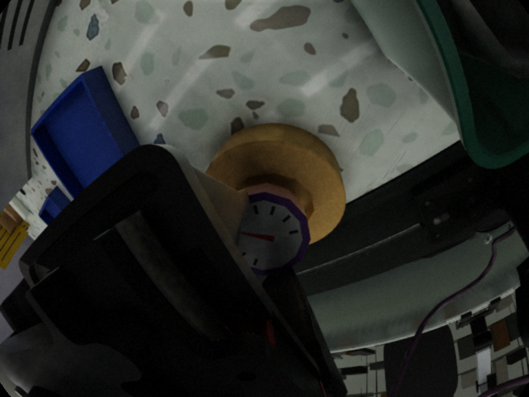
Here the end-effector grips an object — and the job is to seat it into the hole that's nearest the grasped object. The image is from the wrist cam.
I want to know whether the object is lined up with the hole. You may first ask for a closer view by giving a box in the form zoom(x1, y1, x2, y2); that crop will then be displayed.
zoom(210, 140, 370, 300)
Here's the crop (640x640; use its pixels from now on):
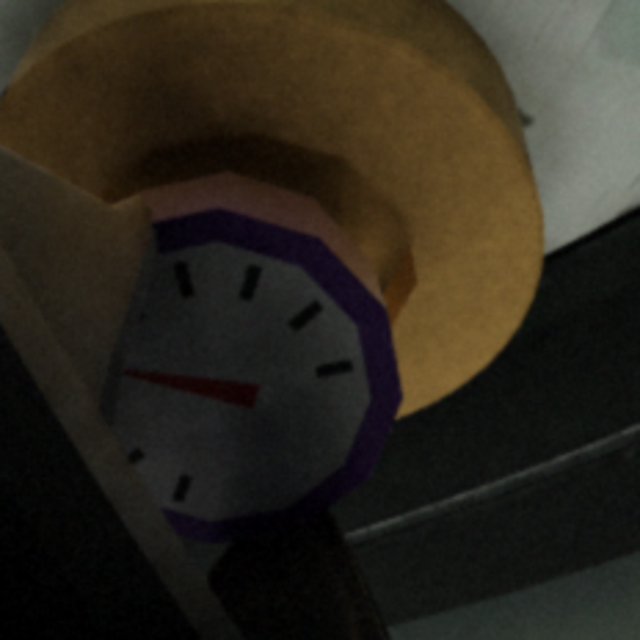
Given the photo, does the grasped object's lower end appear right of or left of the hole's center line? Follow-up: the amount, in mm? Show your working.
Leading end at [223, 331], hole at [247, 270]
Gap along the axis ≈ 13.0 mm
Pushed straight in, it lands at [233, 269]
Its miss has a component of 14.6 px left
Scale that way ≈ 6.42 px/mm
Offset = 14.6 / 6.42 = 2.3 mm
Answer: left, 2.3 mm
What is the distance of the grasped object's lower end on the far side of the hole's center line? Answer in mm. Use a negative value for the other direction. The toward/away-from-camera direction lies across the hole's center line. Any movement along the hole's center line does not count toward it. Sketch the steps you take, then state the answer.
Leading end at [223, 331], hole at [247, 270]
Gap along the axis ≈ 13.0 mm
Pushed straight in, it lands at [233, 269]
Its miss has a component of 1.2 px away from the camera
Scale that way ≈ 4.56 px/mm
Offset = 1.2 / 4.56 = 0.3 mm
Answer: 0.3
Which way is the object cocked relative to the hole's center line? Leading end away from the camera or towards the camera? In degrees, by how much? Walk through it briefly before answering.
If it were straight, the object would be seen about 49° from end-on
It's seen about 23° from end-on
Its rear end leans 49 - 23 = 26° towards the camera, so its leading end points away from the camera
Answer: away, 26°
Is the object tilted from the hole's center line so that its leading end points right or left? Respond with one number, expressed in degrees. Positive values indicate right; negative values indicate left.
-1
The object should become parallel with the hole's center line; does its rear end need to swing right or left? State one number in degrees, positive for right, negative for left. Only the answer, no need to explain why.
-1
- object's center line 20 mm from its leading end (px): [214, 392]
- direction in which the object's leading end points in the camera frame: [0.06, -0.28, 0.96]
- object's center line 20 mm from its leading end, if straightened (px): [204, 443]
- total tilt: 26°
